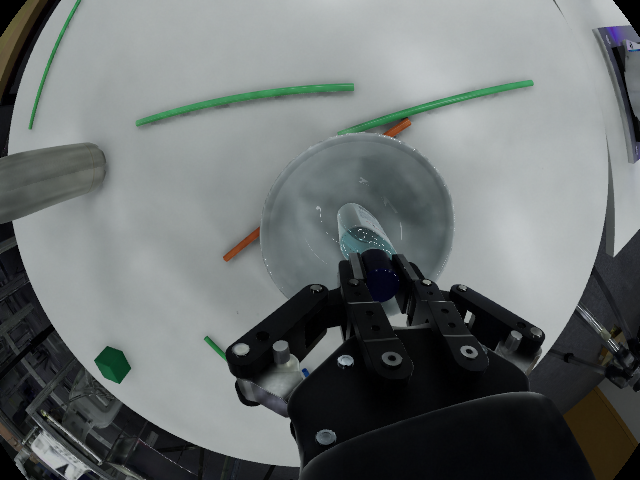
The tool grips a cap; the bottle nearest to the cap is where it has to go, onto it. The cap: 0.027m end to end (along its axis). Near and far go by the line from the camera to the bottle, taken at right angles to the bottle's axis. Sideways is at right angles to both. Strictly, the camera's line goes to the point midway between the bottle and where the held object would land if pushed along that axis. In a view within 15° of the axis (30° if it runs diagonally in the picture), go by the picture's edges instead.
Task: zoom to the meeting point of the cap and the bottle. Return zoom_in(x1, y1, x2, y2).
zoom_in(330, 210, 430, 310)
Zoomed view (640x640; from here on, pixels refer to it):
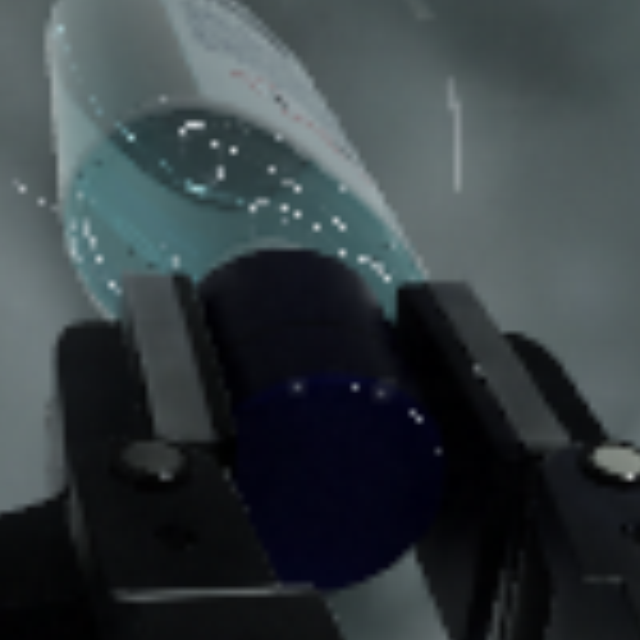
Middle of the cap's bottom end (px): [275, 348]
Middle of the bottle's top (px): [265, 303]
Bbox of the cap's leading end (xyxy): [162, 246, 386, 443]
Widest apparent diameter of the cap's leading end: 228 px
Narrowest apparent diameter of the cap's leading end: 193 px
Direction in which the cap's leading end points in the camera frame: [0.02, -0.42, 0.91]
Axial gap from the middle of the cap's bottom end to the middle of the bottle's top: 1.10 cm
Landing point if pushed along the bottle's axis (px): [260, 306]
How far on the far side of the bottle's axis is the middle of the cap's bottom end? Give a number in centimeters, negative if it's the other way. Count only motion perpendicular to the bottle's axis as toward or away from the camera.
0.02
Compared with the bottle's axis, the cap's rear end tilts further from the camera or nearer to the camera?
Further
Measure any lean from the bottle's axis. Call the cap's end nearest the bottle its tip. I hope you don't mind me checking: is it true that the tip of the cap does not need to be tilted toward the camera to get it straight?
Yes
